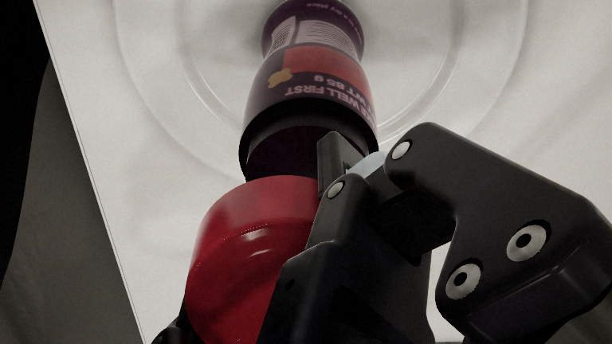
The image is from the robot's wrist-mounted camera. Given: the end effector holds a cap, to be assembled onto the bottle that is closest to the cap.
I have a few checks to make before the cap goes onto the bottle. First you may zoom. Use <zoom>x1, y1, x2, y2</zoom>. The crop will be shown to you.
<zoom>90, 4, 430, 344</zoom>
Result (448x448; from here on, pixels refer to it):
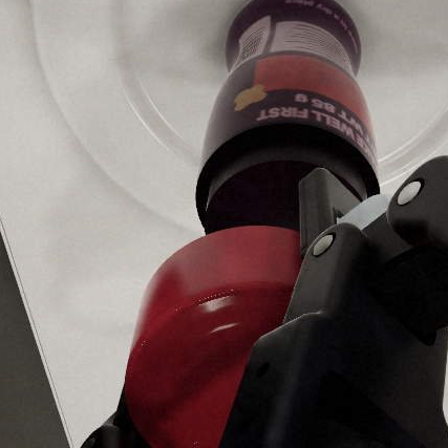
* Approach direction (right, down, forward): [0.02, -0.60, 0.80]
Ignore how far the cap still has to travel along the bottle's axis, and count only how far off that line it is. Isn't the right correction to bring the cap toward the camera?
No
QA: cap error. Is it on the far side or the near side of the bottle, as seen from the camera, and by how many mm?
Near side, 3 mm
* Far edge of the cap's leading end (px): [253, 415]
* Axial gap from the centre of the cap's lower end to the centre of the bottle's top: 38 mm
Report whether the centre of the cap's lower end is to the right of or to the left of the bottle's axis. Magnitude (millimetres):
6 mm left
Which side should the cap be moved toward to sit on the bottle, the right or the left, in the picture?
right
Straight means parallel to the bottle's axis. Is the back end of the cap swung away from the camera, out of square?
No
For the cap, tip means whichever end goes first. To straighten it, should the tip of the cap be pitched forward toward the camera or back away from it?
The tip should be pitched forward toward the camera.
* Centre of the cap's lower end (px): [256, 326]
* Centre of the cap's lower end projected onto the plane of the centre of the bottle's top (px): [264, 217]
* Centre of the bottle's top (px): [286, 229]
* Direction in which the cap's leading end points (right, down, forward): [-0.04, -0.48, 0.87]
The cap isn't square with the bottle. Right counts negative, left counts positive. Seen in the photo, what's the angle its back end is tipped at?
-3°
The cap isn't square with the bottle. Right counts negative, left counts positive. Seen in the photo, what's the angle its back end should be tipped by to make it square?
3°
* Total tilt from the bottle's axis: 9°
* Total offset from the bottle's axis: 7 mm
